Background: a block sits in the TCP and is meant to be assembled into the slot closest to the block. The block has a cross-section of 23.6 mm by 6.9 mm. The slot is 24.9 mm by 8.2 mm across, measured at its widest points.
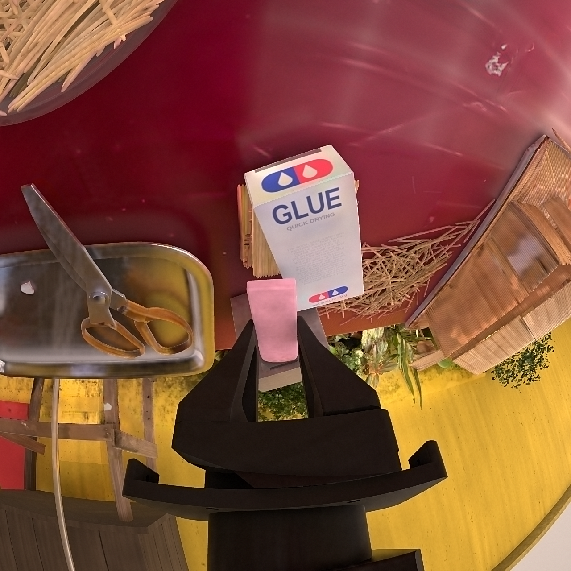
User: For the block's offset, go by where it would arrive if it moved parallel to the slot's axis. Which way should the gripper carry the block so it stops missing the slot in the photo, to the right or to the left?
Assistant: It should carry it to the left.
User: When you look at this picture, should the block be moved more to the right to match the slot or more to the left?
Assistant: left
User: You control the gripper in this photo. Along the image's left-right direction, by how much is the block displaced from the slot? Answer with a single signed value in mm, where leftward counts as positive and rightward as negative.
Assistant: -1.9 mm
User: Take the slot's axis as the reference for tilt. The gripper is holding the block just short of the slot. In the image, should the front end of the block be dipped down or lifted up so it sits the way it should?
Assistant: up
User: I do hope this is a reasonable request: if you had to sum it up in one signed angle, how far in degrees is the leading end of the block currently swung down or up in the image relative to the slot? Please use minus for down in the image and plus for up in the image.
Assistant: -17°
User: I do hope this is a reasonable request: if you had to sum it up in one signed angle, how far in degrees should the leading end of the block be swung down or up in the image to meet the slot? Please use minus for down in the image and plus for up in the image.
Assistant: +17°
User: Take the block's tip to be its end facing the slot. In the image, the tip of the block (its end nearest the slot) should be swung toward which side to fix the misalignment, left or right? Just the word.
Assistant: right
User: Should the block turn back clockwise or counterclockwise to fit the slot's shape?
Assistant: counterclockwise
